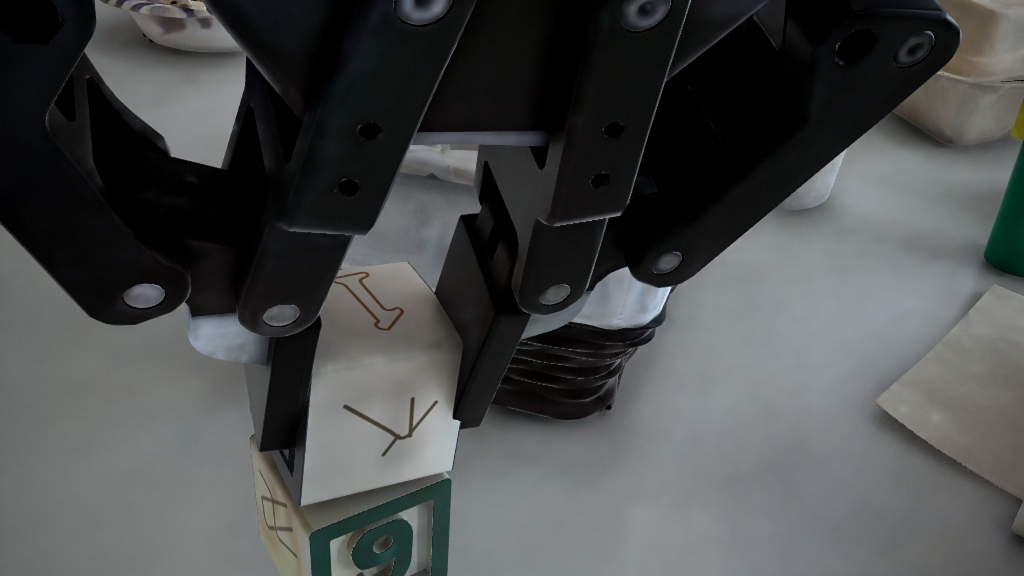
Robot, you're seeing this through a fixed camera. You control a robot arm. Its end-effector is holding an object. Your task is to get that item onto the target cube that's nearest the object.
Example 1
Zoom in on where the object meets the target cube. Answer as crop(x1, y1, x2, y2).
crop(110, 176, 510, 576)
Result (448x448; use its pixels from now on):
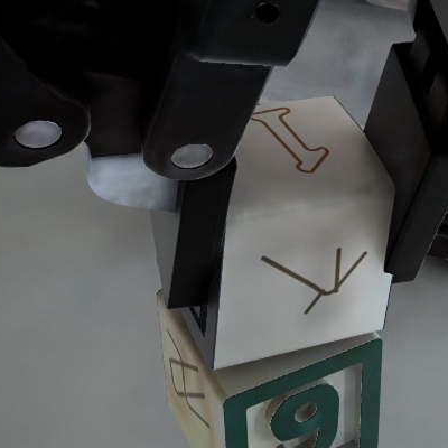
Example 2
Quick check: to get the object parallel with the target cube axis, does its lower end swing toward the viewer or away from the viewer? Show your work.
If it were straight, the object would be seen about 49° from end-on
It's seen about 51° from end-on
Its tail end leans 51 - 49 = 2° away from the viewer, so its lower end points toward the viewer
Final answer: away
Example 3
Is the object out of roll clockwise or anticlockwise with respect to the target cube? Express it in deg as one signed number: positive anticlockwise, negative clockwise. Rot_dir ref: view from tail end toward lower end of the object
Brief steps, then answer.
Across its lower end, its midline runs from (181, 314) to (347, 279)
Matched to the target cube, that would run from (184, 318) to (344, 276)
So it's rolled about 4° clockwise
Final answer: -4
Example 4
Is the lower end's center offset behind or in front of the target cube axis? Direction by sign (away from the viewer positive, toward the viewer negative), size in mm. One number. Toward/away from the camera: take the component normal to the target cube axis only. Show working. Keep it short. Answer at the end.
Lower end at (267, 296), target cube at (267, 312)
Gap along the axis ≈ 3.6 mm
Pushed straight on, it lands at (268, 312)
Its miss has a component of 0.5 px away from the viewer
Scale that way ≈ 3.86 px/mm
Offset = 0.5 / 3.86 = 0.1 mm
Final answer: 0.1
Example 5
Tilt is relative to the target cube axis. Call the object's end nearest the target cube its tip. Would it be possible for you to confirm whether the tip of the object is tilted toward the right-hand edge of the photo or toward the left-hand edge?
It is tilted toward the left-hand edge.
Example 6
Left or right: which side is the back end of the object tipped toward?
Right
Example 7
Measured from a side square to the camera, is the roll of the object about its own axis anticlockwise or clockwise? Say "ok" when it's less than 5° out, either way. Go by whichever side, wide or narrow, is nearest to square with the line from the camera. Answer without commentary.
anticlockwise
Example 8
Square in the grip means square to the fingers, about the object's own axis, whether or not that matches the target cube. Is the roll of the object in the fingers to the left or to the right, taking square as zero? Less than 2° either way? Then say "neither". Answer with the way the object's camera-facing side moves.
right
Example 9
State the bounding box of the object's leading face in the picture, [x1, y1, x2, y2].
[155, 232, 383, 374]
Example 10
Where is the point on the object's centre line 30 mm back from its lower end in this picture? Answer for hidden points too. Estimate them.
(280, 150)
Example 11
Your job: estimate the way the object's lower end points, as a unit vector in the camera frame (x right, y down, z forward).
[-0.15, 0.86, 0.49]
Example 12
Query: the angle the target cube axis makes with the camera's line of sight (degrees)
48°
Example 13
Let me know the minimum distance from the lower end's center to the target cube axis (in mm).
0.2 mm
